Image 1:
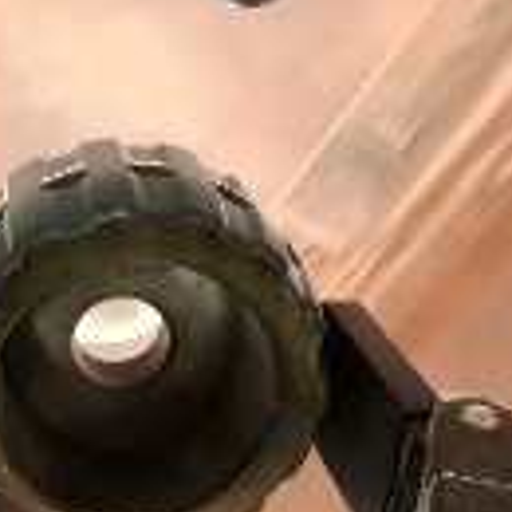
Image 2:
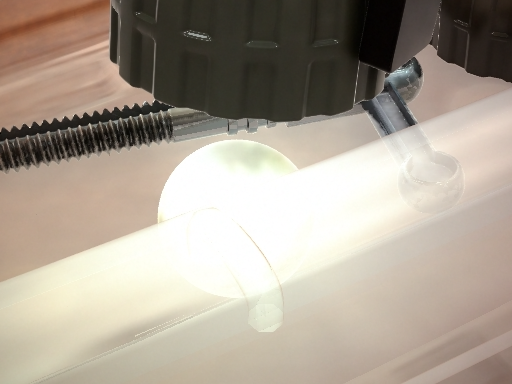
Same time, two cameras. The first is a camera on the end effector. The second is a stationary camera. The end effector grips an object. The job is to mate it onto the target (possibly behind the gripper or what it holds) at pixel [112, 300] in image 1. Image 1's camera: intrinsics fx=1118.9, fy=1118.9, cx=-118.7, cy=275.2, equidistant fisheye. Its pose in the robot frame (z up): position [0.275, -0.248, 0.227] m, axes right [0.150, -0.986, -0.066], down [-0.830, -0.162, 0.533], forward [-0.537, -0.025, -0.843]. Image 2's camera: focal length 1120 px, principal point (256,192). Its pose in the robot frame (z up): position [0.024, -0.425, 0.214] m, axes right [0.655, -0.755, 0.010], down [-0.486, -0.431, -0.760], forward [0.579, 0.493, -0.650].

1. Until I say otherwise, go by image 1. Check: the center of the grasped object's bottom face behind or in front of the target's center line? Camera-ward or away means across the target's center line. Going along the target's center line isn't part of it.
in front
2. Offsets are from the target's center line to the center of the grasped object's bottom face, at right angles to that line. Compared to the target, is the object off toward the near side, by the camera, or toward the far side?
Toward the near side, 9.7 mm.
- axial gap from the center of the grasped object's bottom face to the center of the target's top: 19.4 mm
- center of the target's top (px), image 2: (237,157)
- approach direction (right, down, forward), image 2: [-0.01, 0.76, 0.65]
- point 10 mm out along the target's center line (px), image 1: (118,331)
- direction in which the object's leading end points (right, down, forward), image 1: [0.10, -0.37, 0.93]
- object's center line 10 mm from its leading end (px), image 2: (253,18)
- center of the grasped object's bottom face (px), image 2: (249,61)
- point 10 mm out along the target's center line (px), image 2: (236,121)
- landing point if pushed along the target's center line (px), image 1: (103,255)
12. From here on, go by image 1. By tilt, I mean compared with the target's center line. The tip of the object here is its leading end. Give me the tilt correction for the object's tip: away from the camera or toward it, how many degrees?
Toward the camera, 11°
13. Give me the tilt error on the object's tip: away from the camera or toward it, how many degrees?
Away from the camera, 11°
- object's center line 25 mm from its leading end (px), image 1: (130,387)
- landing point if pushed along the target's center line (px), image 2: (249,132)
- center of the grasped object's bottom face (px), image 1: (115,317)
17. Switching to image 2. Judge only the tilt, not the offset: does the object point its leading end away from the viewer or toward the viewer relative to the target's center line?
toward
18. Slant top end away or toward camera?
toward
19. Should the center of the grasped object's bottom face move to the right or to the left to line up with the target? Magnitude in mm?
left, 2.7 mm
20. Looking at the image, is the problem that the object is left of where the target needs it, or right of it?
It's right of it.
